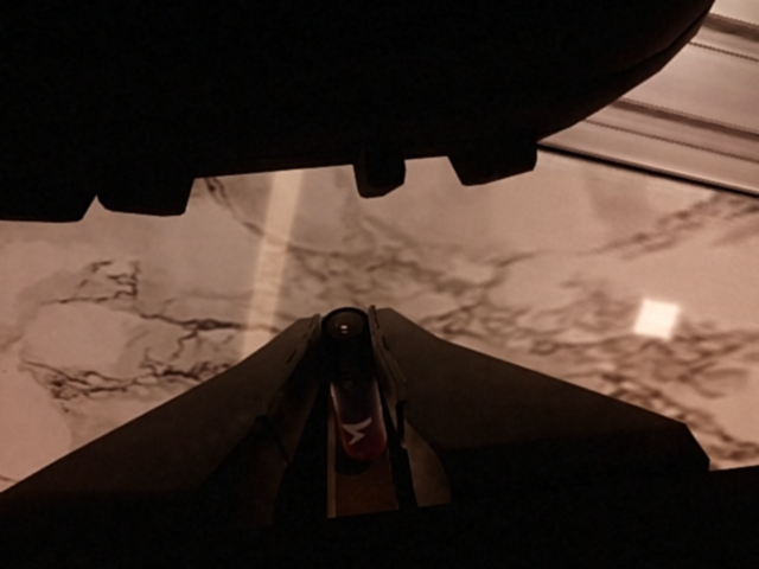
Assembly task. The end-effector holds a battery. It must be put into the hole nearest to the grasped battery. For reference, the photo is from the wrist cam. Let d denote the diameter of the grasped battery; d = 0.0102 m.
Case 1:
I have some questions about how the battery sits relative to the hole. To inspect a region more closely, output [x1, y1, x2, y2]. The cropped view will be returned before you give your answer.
[270, 330, 460, 520]
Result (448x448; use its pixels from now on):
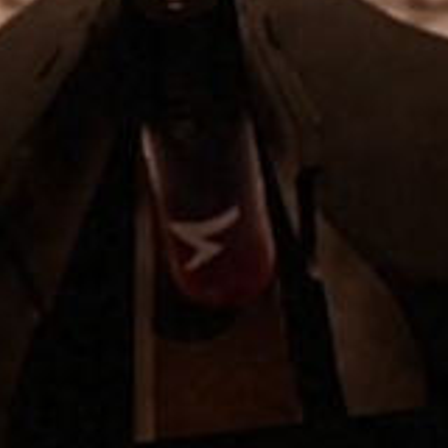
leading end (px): [223, 267]
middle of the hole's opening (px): [191, 290]
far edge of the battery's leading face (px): [213, 226]
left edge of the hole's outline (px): [136, 303]
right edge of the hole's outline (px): [247, 276]
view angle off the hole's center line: 31°
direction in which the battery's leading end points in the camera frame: [0.07, 0.71, 0.70]
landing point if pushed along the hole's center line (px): [229, 298]
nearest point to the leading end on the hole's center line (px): [184, 259]
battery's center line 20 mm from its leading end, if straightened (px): [199, 153]
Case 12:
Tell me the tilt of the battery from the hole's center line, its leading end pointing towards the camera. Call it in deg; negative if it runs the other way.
-1
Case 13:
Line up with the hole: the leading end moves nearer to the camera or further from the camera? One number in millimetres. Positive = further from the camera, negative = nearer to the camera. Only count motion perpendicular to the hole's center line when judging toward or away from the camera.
2
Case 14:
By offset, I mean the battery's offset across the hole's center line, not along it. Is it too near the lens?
Yes
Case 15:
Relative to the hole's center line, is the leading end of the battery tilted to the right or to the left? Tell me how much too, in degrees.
1° left
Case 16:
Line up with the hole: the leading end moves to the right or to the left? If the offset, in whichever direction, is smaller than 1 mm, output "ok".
left
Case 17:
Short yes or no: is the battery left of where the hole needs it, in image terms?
No
